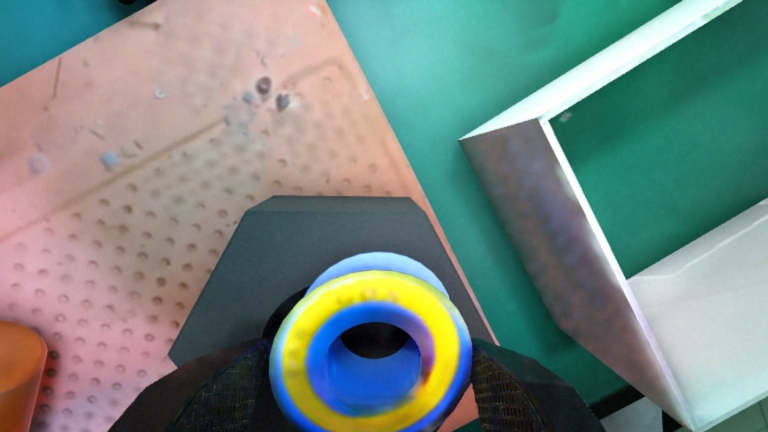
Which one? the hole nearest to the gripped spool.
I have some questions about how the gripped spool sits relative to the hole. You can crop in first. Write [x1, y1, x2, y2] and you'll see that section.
[200, 82, 550, 432]
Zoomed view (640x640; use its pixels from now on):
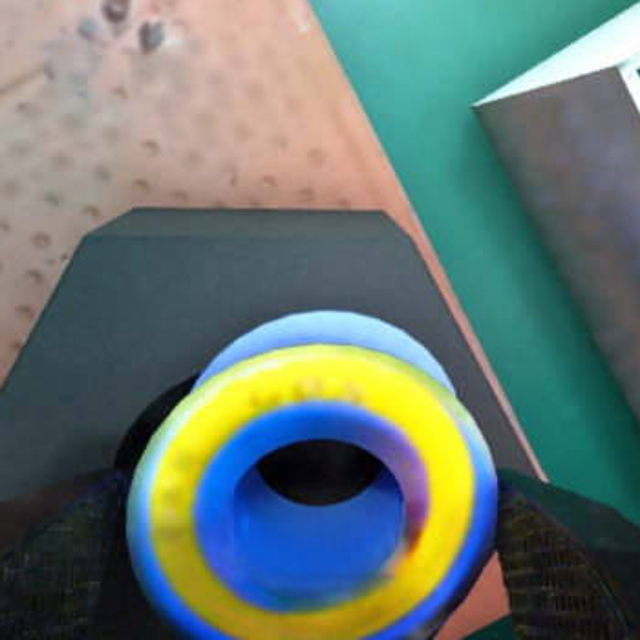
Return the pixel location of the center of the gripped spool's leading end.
(321, 444)
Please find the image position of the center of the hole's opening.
(252, 493)
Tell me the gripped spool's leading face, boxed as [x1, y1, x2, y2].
[178, 309, 460, 568]
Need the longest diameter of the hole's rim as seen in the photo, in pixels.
282 px
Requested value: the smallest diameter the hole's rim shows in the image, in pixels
246 px
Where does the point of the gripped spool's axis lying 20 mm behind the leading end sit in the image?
(329, 526)
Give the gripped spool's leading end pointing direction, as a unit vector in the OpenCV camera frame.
[-0.07, -0.18, 0.98]
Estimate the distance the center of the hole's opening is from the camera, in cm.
10.4 cm
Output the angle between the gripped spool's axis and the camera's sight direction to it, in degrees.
28 deg
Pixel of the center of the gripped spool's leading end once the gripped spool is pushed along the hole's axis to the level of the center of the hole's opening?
(321, 438)
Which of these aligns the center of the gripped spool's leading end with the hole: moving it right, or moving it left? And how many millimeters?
Left, 10.6 mm
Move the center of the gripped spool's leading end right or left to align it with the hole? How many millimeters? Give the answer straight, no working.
Left, 10.6 mm
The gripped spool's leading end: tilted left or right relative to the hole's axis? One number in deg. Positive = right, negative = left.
0
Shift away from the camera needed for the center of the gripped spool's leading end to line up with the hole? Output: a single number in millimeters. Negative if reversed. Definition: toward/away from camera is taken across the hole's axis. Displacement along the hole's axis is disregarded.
9.3
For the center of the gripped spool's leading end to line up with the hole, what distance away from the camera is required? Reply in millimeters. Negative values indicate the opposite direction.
9.3
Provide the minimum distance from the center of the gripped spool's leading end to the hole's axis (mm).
14.1 mm
